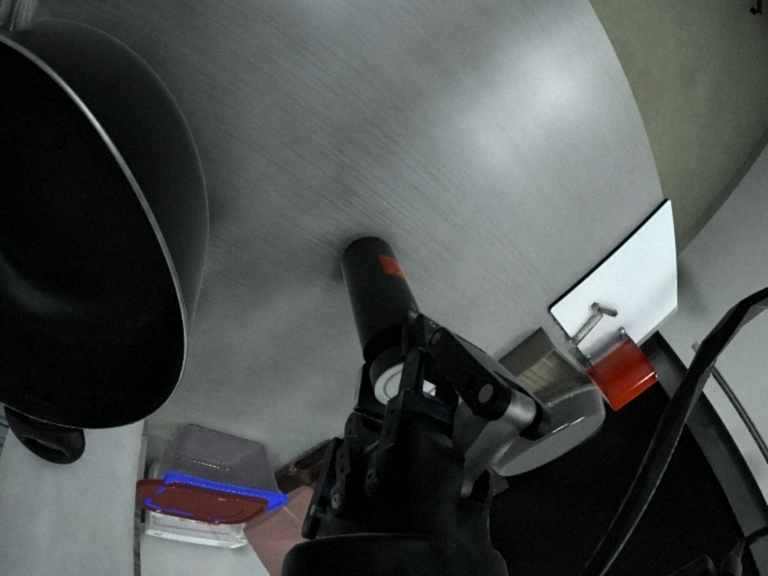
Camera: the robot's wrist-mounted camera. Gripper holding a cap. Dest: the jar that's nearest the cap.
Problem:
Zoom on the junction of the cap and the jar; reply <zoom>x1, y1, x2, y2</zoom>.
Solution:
<zoom>350, 290, 470, 410</zoom>
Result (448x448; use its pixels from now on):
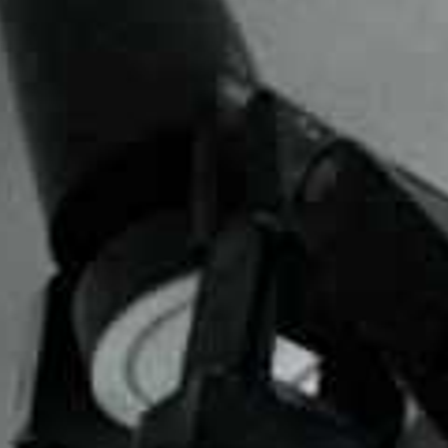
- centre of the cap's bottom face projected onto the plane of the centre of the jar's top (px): (190, 239)
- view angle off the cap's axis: 52°
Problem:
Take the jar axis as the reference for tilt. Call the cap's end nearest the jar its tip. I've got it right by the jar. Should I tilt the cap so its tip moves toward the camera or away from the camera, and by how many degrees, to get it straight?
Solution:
Tip toward the camera, 4°
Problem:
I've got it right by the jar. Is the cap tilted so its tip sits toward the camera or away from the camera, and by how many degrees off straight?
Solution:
Tip away from the camera, 4°
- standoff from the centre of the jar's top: 9.7 mm
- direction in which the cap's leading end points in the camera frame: [-0.21, -0.59, 0.78]
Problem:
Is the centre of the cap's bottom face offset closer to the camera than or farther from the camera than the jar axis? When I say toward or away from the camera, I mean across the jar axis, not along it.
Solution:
farther
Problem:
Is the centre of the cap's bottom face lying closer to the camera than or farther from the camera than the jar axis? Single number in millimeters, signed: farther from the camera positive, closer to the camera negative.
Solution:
5.9
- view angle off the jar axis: 53°
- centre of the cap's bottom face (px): (207, 288)
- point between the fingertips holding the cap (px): (175, 204)
